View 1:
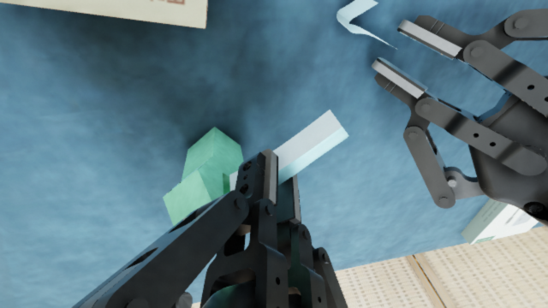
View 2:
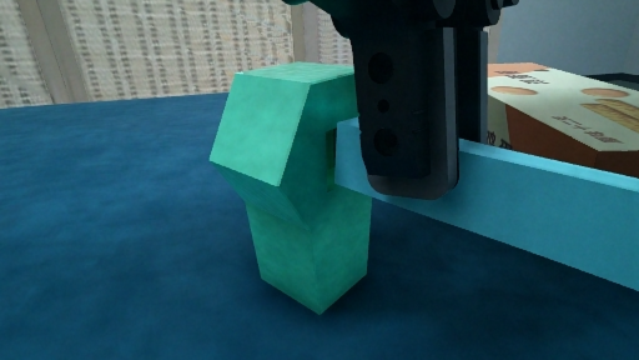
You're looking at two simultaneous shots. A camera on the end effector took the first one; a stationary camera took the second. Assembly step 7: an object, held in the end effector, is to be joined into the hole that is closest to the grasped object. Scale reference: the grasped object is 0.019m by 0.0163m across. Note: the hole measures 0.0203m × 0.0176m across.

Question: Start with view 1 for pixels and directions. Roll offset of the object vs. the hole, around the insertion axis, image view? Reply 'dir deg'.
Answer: cw 4

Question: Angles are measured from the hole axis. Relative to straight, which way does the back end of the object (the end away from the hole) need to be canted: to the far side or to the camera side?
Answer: Camera side

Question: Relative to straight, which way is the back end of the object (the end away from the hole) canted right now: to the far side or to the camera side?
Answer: Far side

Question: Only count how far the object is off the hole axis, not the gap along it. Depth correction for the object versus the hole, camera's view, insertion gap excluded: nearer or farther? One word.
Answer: farther

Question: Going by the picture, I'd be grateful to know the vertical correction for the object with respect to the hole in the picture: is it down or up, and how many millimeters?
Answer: Up, 3.2 mm

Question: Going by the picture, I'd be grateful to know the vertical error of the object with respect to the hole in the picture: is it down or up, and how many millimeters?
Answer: Down, 3.2 mm

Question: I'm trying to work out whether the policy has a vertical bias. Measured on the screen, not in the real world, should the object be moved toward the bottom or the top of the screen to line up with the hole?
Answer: Top
